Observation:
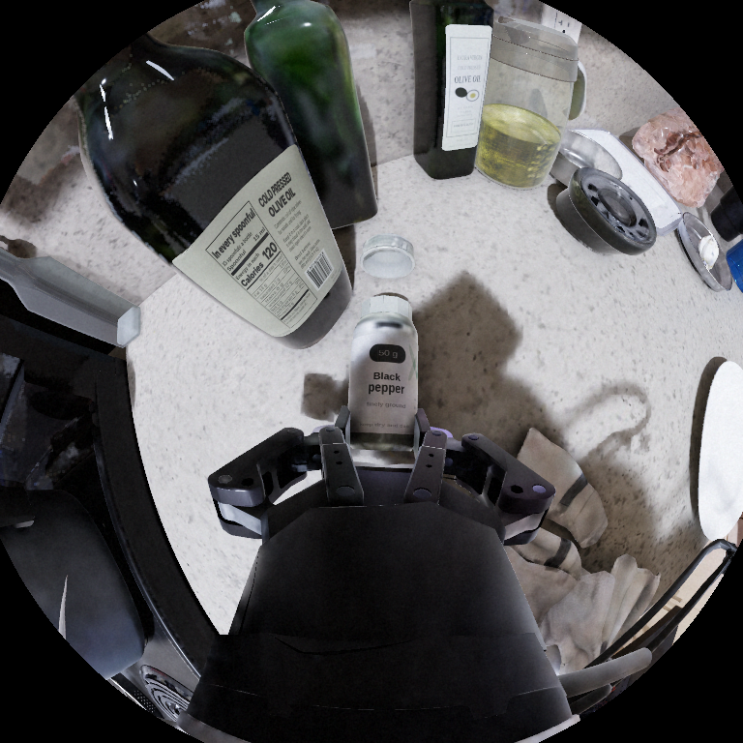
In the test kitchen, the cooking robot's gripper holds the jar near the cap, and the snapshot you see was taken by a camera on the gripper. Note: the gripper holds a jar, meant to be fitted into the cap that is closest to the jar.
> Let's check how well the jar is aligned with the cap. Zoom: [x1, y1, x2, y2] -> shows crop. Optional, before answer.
[180, 210, 500, 530]
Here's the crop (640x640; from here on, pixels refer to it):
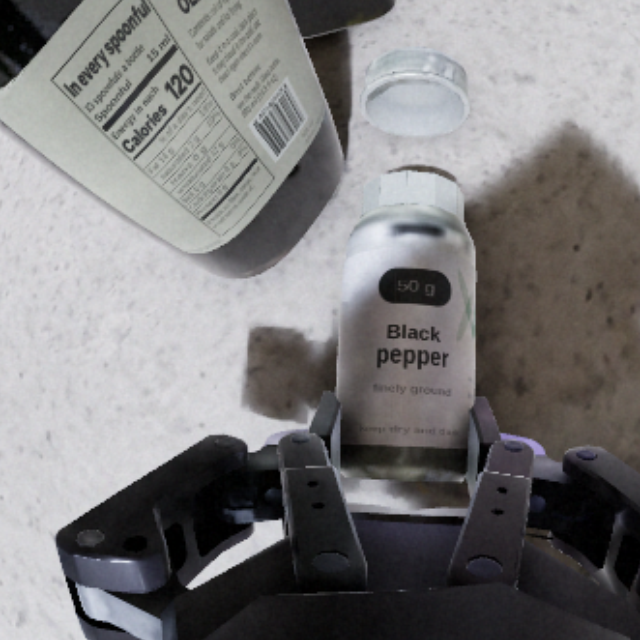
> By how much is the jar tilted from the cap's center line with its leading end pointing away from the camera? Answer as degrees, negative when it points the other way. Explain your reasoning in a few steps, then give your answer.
If it were straight, the jar would be seen about 63° from end-on
It's seen about 62° from end-on
Its back end leans 63 - 62 = 1° nearer to the camera, so its leading end points further from the camera
=> +1
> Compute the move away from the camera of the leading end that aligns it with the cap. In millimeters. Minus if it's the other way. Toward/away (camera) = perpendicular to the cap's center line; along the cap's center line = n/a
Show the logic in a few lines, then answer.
Leading end at (412, 196), cap at (414, 108)
Gap along the axis ≈ 36.6 mm
Pushed straight in, it lands at (415, 114)
Its miss has a component of 6.7 px further from the camera
Scale that way ≈ 1.49 px/mm
Offset = 6.7 / 1.49 = 4.5 mm
=> -4.5
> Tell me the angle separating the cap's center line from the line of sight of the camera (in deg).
54 deg
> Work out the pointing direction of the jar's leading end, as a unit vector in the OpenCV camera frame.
[0.05, -0.96, 0.26]
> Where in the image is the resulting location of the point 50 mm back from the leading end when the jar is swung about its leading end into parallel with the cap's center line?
(407, 331)
